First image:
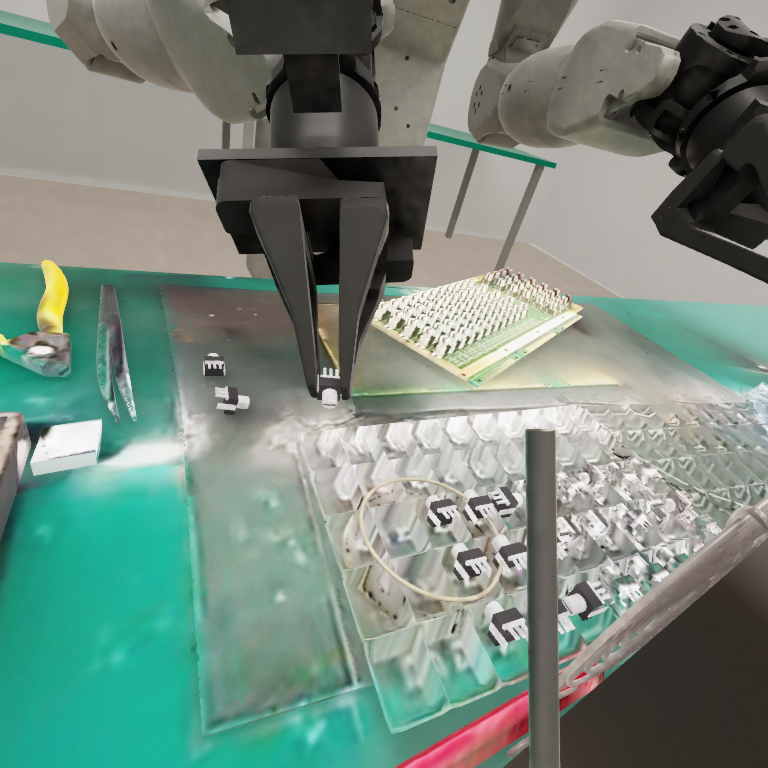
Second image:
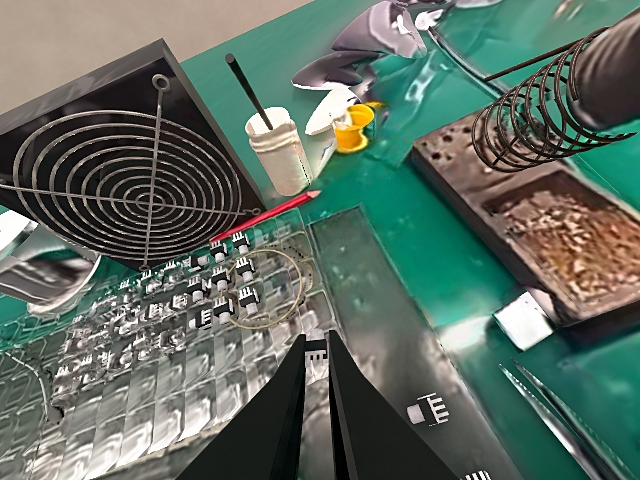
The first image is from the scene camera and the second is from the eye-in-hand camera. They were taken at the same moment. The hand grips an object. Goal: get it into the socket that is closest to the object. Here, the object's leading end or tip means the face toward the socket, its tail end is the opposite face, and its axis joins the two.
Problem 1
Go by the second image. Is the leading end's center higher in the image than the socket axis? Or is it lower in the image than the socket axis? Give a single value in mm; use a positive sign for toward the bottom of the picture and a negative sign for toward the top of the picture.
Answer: 6.0

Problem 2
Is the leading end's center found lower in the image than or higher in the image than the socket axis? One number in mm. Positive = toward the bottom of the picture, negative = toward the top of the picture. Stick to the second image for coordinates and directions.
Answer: 6.0

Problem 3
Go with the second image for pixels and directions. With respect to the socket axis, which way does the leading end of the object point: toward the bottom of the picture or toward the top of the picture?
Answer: Down

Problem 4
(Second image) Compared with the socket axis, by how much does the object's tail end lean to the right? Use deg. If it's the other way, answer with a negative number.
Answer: 1
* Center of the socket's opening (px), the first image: (323, 449)
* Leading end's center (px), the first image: (328, 396)
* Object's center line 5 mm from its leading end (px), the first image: (329, 389)
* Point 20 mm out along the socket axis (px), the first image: (331, 415)
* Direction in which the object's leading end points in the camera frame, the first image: [-0.22, 0.66, 0.72]
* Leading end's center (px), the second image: (319, 354)
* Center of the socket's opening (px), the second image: (326, 348)
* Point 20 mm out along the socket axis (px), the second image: (317, 342)
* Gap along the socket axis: 25.3 mm
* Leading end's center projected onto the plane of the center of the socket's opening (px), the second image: (331, 360)
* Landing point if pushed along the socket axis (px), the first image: (318, 439)
